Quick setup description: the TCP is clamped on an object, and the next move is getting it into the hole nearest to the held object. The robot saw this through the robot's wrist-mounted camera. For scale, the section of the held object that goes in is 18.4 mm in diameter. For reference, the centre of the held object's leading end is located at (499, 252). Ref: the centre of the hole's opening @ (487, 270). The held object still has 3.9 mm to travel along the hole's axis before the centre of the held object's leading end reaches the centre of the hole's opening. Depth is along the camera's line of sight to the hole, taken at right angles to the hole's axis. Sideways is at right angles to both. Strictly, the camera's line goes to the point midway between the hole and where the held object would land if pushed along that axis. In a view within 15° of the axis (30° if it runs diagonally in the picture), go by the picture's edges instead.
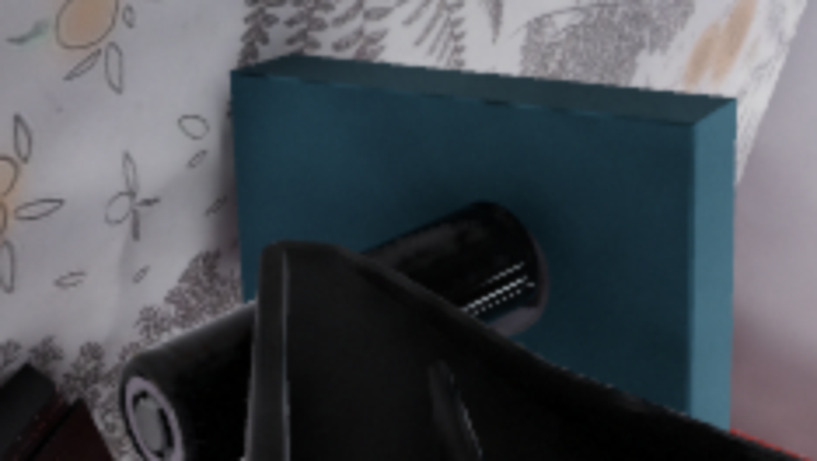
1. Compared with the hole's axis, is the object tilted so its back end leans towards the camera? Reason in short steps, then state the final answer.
If it were straight, the object would be seen about 34° from end-on
It's seen about 48° from end-on
Its back end leans 48 - 34 = 14° away from the camera, so its leading end points towards the camera
Final answer: no
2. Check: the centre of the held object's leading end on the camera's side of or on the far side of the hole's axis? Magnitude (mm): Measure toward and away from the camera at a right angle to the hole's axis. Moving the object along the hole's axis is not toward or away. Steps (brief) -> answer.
Leading end at (499, 252), hole at (487, 270)
Gap along the axis ≈ 3.9 mm
Pushed straight in, it lands at (510, 245)
Its miss has a component of 32.9 px towards the camera
Scale that way ≈ 4.93 px/mm
Offset = 32.9 / 4.93 = 6.7 mm
Final answer: 6.7 mm to the camera's side
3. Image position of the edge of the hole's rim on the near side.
(530, 242)
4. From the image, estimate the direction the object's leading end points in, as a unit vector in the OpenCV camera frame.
[0.75, -0.22, 0.63]
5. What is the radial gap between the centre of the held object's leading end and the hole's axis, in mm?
6.8
